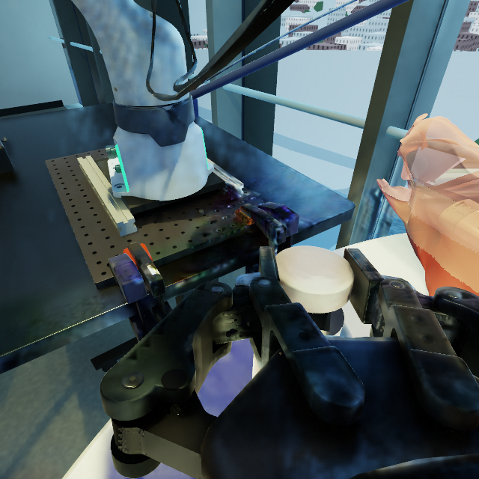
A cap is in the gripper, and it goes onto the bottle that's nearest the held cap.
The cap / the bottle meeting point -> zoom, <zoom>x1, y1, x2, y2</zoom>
<zoom>230, 240, 370, 380</zoom>
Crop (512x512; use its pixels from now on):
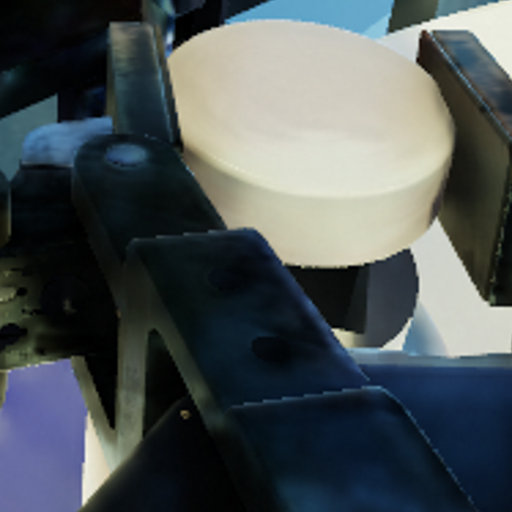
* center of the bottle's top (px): (293, 259)
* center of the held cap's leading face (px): (291, 167)
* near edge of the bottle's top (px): (274, 358)
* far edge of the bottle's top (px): (310, 175)
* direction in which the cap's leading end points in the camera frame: [-0.02, 0.86, 0.51]
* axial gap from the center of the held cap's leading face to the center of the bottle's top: 14.1 mm
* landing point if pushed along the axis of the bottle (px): (278, 234)
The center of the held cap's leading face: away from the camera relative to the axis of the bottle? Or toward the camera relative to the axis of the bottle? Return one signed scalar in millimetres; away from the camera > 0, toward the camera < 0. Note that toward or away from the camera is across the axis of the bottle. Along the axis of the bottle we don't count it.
+3.8
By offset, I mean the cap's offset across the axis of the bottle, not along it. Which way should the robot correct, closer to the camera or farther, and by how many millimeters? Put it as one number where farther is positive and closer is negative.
-3.8 mm
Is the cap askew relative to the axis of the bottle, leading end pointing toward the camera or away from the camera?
toward
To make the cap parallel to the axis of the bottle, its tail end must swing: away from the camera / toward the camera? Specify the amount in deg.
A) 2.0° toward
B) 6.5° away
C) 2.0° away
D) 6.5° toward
D
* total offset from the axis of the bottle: 4.8 mm
